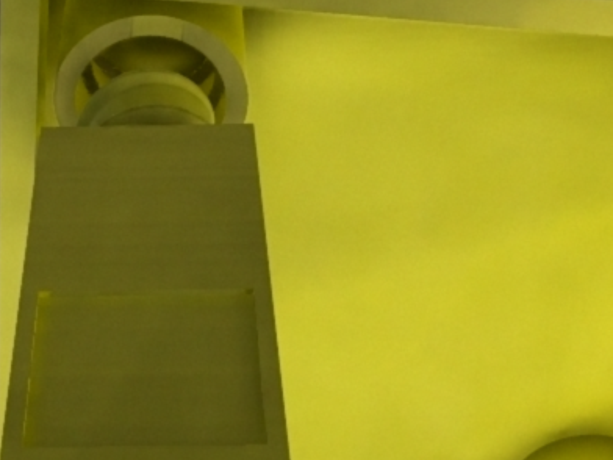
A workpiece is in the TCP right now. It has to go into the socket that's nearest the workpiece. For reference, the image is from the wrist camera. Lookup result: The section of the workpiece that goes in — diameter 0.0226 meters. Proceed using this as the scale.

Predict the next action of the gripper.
Tilt the workpiece's tail end 2.4° further from the camera, pivoting on its leading end. Then guide it straight in.

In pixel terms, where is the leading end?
(150, 121)

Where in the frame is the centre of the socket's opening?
(150, 102)

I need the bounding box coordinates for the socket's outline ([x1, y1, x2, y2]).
[75, 35, 226, 164]

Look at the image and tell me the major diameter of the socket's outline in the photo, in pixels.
151 px

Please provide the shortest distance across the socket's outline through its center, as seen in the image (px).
129 px

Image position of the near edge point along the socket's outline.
(152, 34)

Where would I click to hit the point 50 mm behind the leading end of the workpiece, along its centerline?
(149, 319)

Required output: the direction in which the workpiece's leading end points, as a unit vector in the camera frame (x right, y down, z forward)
[0.01, -0.65, 0.76]

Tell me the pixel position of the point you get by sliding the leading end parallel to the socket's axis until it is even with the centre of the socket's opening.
(151, 104)
